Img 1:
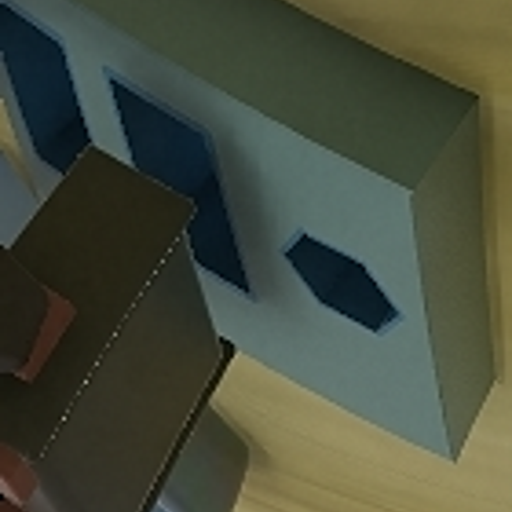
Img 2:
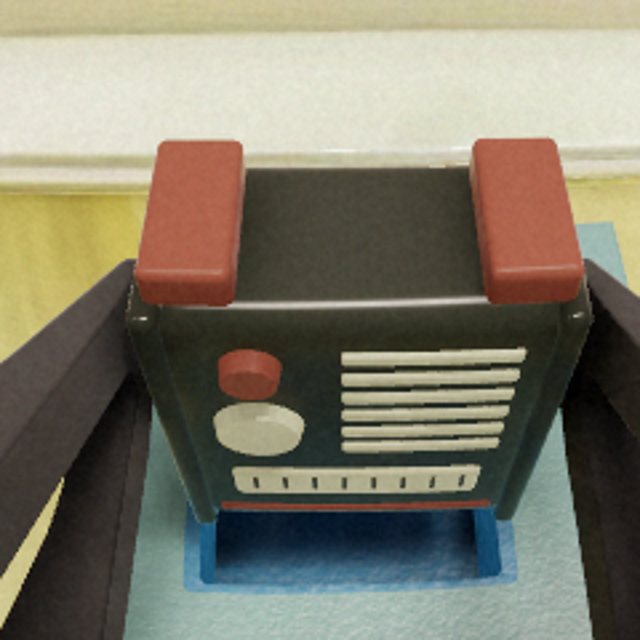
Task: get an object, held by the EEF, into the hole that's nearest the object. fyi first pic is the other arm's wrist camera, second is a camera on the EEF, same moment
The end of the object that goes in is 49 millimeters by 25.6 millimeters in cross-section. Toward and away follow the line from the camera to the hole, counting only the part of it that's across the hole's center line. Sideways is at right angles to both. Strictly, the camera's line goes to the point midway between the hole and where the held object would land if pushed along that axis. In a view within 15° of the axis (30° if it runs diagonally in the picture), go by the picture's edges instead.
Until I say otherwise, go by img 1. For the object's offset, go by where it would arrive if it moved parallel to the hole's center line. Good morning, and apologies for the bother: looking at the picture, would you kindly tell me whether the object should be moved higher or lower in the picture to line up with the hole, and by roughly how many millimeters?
Higher, by 4.9 mm

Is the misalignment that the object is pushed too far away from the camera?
No

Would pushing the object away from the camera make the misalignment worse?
No

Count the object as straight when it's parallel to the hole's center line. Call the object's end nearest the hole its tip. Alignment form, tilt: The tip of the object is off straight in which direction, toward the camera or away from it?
The tip is off straight by 3° away from the camera.

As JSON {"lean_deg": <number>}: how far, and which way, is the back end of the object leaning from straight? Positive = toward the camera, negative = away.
{"lean_deg": 3}

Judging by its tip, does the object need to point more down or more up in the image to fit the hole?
down

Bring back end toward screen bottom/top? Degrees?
Toward screen top, 3°
